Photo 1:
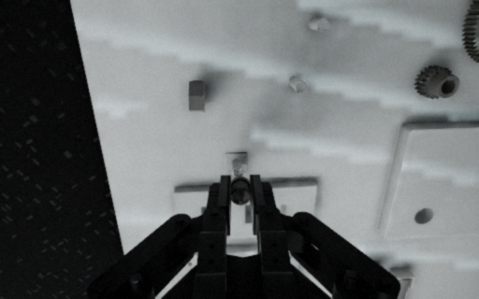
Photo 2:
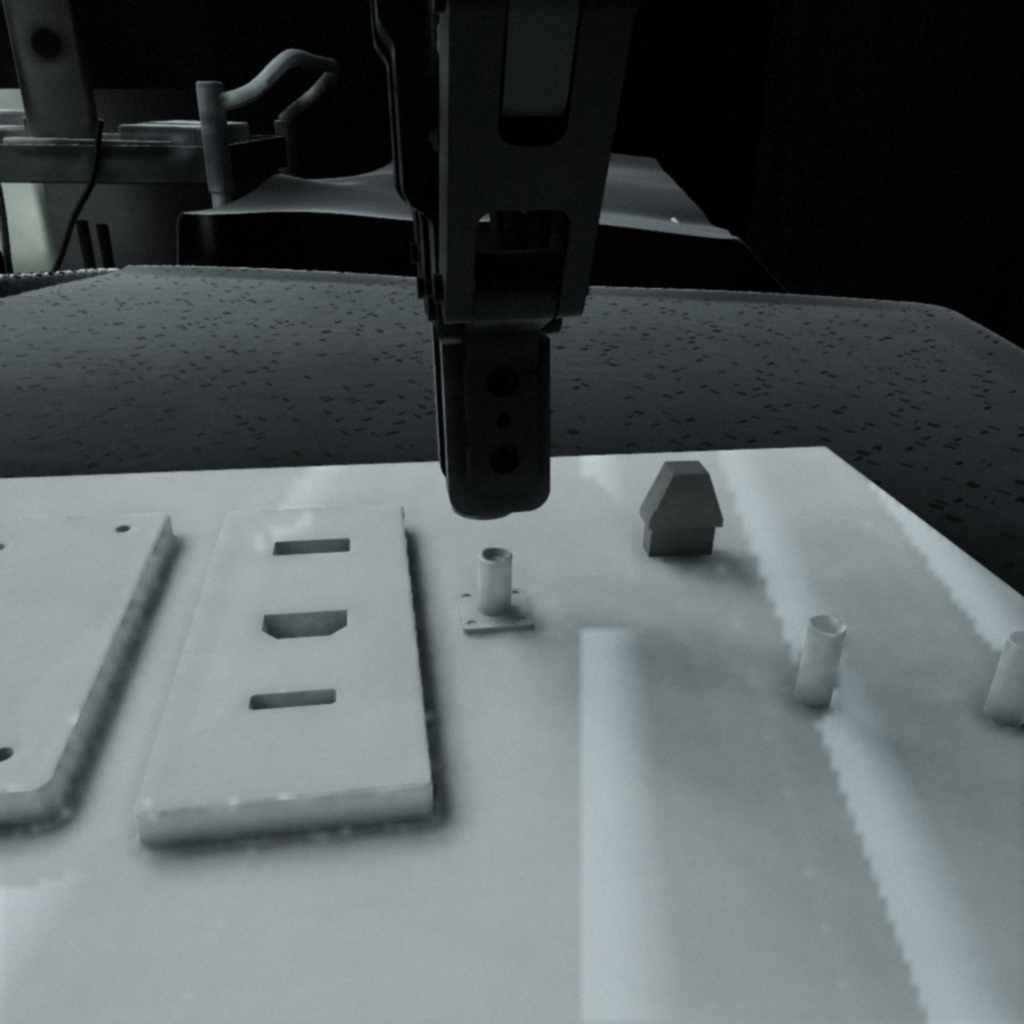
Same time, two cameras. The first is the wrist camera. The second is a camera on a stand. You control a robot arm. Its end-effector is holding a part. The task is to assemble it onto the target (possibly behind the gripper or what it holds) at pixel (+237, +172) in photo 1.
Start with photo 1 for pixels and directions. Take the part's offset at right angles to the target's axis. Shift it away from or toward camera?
Toward

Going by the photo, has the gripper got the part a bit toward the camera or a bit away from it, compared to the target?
A bit away from the camera, 3.1 mm.

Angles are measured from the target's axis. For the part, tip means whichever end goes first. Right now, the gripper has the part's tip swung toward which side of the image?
Right

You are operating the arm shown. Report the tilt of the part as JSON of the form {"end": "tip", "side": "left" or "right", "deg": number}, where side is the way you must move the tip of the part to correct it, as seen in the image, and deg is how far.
{"end": "tip", "side": "left", "deg": 4}

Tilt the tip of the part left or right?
Left
